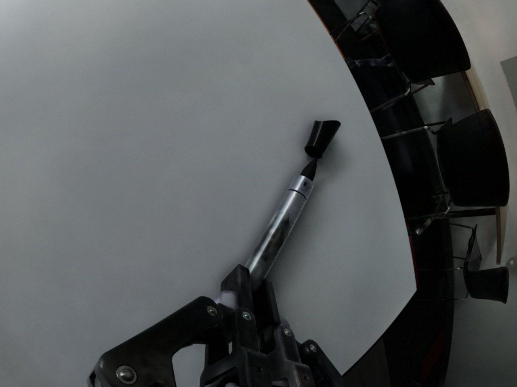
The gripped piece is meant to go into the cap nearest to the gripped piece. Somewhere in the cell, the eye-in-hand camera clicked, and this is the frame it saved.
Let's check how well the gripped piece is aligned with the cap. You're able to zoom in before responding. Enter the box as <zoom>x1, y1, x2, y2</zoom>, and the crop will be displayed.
<zoom>270, 110, 370, 210</zoom>
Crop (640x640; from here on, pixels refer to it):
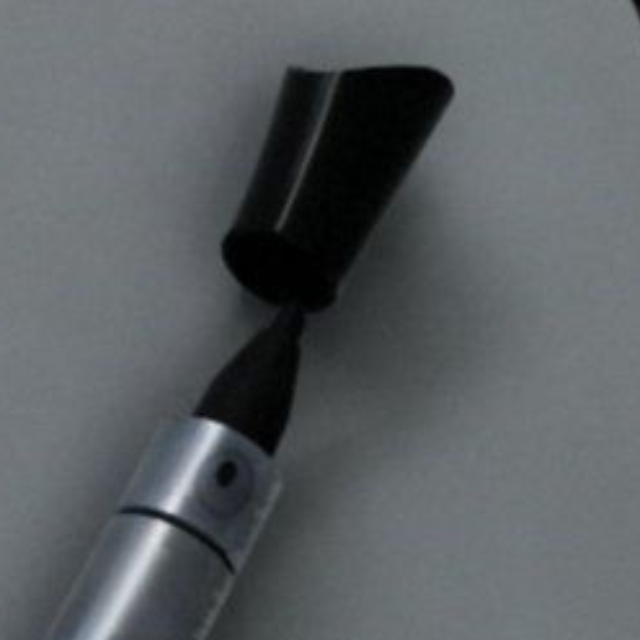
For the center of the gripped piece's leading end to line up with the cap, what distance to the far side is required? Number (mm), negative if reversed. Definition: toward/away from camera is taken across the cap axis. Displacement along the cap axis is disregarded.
0
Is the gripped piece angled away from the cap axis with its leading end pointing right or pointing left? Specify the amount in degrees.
left, 1°
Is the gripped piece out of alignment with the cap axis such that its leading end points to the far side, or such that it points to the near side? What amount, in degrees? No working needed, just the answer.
far side, 1°
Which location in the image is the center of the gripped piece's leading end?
(299, 301)
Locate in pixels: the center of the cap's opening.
(278, 270)
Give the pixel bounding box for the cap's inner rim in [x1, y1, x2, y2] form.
[228, 231, 329, 307]
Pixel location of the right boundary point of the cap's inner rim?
(327, 297)
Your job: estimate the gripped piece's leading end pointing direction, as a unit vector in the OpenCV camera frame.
[0.49, -0.82, 0.31]
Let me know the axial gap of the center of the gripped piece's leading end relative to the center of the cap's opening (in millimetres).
3 mm
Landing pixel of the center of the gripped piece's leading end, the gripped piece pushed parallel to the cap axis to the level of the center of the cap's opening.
(308, 285)
